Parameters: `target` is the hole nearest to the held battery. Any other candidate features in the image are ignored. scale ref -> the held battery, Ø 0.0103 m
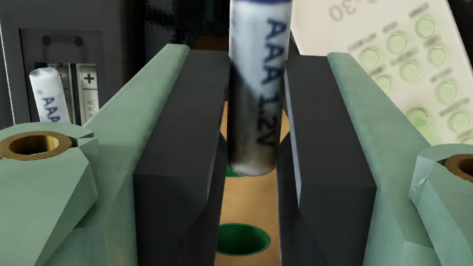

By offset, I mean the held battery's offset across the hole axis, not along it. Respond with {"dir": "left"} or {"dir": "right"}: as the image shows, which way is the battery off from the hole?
{"dir": "right"}
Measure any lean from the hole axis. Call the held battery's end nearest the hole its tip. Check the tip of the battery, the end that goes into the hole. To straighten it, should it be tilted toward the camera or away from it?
Toward the camera
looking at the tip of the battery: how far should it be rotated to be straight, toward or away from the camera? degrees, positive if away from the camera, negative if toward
-12°
